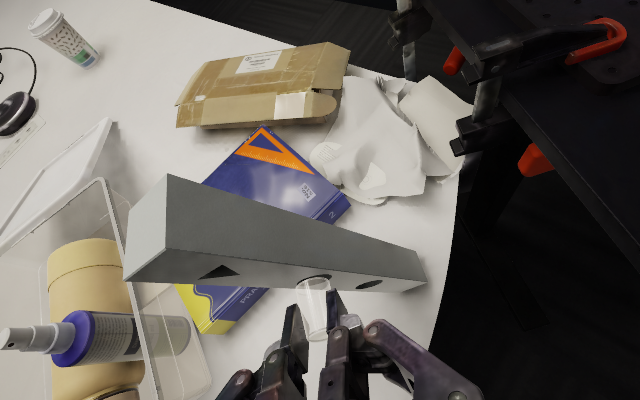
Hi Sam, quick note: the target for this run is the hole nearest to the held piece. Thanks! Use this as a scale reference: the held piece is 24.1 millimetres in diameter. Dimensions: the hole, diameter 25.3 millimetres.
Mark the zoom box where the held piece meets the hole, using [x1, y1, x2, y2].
[260, 250, 360, 350]
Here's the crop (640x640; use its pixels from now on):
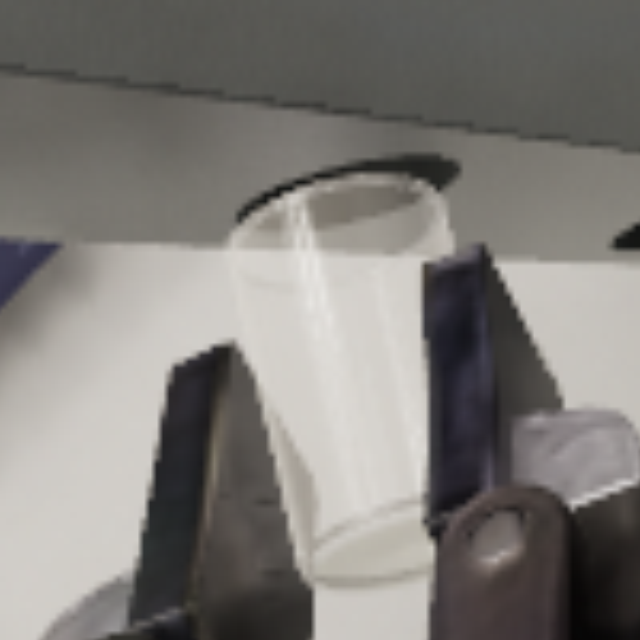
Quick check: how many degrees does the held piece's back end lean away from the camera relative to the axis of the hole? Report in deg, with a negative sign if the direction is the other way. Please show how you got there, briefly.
If it were straight, the held piece would be seen about 77° from end-on
It's seen about 64° from end-on
Its back end leans 77 - 64 = 13° nearer to the camera, so its leading end points further from the camera
Final answer: -13
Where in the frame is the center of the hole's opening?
(348, 195)
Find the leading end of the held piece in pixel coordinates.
(336, 231)
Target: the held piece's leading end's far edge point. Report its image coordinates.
(347, 278)
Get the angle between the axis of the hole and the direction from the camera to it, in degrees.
76°
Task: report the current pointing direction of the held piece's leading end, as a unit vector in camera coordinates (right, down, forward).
[-0.23, -0.72, 0.66]
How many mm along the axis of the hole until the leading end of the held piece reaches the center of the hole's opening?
3.4 mm
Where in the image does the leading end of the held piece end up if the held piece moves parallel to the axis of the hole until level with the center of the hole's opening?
(329, 200)
